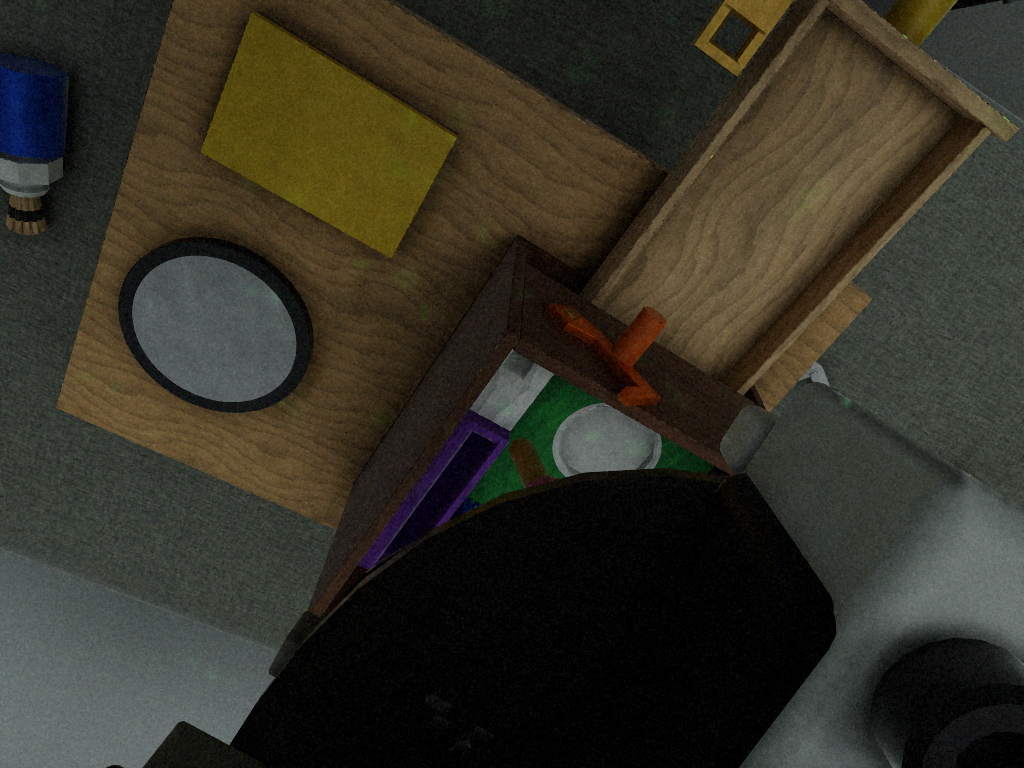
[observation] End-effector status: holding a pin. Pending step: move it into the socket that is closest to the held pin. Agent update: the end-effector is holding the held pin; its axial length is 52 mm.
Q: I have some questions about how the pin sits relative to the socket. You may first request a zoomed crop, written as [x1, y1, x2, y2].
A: [360, 330, 660, 630]
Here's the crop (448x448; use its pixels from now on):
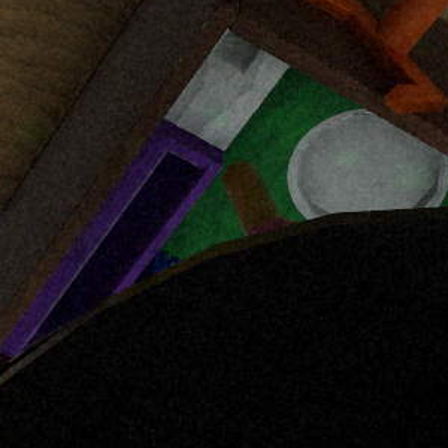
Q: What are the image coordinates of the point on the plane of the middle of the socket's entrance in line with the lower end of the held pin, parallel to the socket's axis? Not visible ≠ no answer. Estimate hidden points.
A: (245, 27)
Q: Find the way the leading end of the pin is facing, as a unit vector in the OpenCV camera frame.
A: [-0.19, -0.34, 0.92]
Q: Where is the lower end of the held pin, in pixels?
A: (237, 170)
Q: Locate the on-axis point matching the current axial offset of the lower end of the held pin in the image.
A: (225, 196)
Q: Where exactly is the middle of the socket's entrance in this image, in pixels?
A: (236, 49)
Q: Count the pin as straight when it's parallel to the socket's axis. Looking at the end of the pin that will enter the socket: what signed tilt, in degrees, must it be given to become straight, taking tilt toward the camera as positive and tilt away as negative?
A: 11°
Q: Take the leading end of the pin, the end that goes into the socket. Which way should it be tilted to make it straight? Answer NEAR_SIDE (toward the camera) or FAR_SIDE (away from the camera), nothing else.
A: NEAR_SIDE
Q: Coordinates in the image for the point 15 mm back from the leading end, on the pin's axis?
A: (255, 209)
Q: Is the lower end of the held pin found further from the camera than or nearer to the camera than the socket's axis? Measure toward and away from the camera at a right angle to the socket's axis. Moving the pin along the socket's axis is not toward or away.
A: Nearer
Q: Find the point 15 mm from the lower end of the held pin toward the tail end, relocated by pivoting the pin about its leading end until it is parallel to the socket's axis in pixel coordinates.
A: (233, 224)
